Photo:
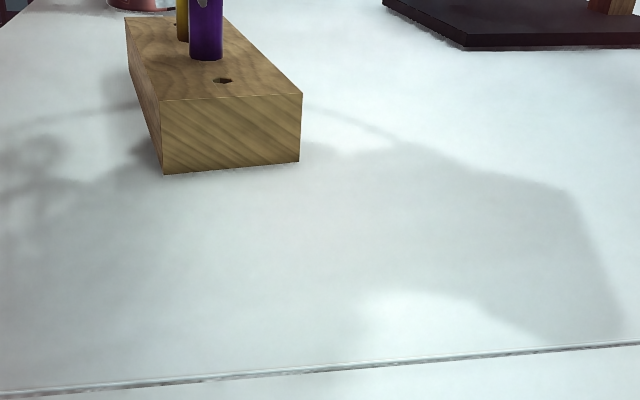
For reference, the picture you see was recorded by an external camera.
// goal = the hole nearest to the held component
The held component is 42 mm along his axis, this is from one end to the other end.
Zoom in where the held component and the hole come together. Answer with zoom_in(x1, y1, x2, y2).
zoom_in(110, 0, 260, 150)
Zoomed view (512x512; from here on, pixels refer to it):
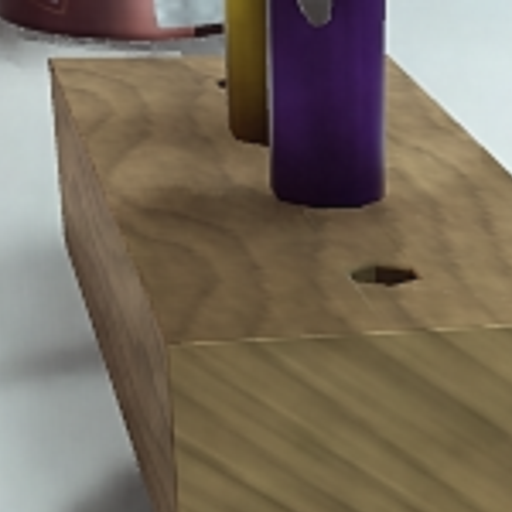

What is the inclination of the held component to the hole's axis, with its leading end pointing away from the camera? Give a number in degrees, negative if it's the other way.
5

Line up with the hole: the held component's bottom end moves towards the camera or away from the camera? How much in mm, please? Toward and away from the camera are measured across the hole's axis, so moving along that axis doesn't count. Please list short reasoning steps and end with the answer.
Leading end at (319, 24), hole at (383, 273)
Gap along the axis ≈ 21.6 mm
Pushed straight in, it lands at (325, 257)
Its miss has a component of 14.8 px away from the camera
Scale that way ≈ 3.21 px/mm
Offset = 14.8 / 3.21 = 4.6 mm
Answer: Towards, 4.6 mm
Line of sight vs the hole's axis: 73 degrees
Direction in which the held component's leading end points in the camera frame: [0.08, 0.82, 0.56]
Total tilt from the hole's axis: 10 degrees
